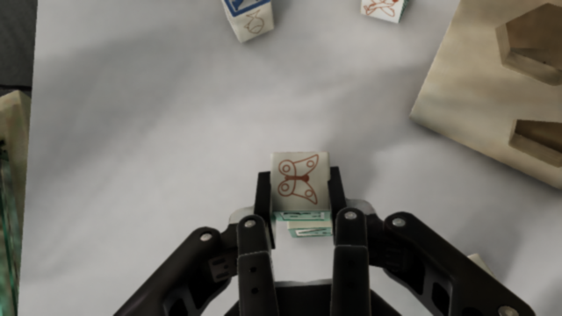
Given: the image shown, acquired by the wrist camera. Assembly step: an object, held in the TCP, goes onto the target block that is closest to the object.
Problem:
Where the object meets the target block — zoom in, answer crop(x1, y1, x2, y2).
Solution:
crop(260, 130, 380, 250)
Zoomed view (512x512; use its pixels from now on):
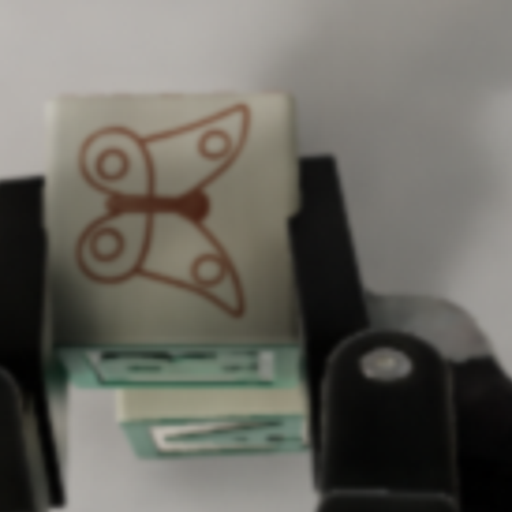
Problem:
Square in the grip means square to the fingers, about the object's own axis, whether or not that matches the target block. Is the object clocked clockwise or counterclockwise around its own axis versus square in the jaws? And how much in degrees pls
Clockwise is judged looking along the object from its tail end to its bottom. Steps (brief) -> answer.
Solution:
Across its bottom, its midline runs from (73, 277) to (297, 273)
Square in the fingers, that would run from (73, 284) to (296, 266)
So it's rolled about 4° clockwise
So: Clockwise, 4 deg
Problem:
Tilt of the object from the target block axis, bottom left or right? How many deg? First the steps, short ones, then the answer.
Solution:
Bottom at (184, 275)
30 mm back along its center line: (172, 214)
If it were straight, that would be at (168, 205)
The difference has a component of 2.0 px right
At about 8.67 px/mm, that's 2.0 / 8.67 = 0.2 mm
Its tail end leans asin(0.2 / 30) = 0° that way
So: 0 deg
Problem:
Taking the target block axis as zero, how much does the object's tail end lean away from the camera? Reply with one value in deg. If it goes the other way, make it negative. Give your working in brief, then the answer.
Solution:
If it were straight, the object would be seen about 16° from end-on
It's seen about 14° from end-on
Its tail end leans 16 - 14 = 2° closer to the camera, so its bottom points farther from the camera
So: -2
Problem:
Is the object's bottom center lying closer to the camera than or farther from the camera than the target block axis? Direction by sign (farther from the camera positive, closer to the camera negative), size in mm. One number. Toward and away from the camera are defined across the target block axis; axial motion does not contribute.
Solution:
4.4
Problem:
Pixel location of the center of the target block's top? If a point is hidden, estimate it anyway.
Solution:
(223, 303)
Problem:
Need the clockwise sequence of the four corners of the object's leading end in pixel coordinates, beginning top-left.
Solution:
(74, 168), (293, 163), (301, 389), (71, 391)
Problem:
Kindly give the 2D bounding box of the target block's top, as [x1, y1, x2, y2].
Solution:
[107, 186, 346, 425]
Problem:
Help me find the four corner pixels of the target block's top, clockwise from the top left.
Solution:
(107, 199), (327, 186), (346, 414), (114, 425)
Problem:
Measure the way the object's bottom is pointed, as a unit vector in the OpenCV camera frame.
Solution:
[0.10, 0.33, 0.94]
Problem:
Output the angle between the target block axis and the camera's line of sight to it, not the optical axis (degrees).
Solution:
15 deg
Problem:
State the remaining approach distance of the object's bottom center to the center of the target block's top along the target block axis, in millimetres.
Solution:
Can't tell exactly from nearly end-on: roughly 0 to 9 mm. A side view would help.
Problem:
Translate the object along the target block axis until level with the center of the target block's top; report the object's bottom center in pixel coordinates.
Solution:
(185, 278)
